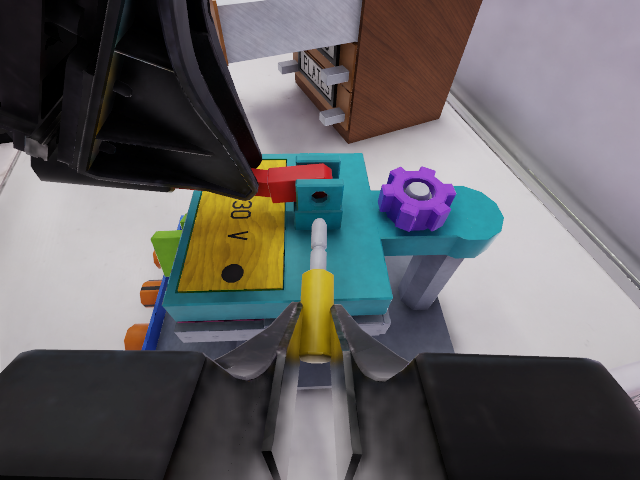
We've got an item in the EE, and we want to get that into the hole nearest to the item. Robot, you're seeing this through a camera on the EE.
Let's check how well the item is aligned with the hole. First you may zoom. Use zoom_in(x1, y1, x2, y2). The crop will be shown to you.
zoom_in(280, 170, 400, 290)
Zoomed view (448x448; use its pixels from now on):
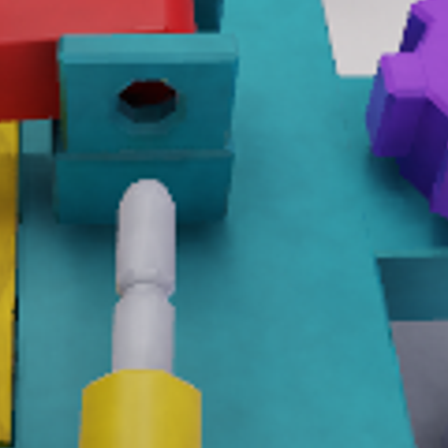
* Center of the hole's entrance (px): (148, 107)
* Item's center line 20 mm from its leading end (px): (144, 305)
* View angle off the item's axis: 53 deg
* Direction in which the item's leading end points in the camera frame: [0.02, -0.83, 0.56]
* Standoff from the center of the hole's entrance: 21.0 mm
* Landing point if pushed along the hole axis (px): (143, 87)
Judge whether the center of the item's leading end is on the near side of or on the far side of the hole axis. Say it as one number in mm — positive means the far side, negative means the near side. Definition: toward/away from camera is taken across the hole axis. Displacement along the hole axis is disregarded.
-4.6
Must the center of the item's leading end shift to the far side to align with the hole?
Yes
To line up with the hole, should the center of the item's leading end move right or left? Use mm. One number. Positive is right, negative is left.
+0.6
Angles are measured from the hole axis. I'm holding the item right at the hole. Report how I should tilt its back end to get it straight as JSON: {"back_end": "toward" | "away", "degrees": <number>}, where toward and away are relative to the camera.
{"back_end": "toward", "degrees": 3}
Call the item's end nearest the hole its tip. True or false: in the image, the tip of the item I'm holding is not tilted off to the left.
True
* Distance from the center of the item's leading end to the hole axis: 4.7 mm
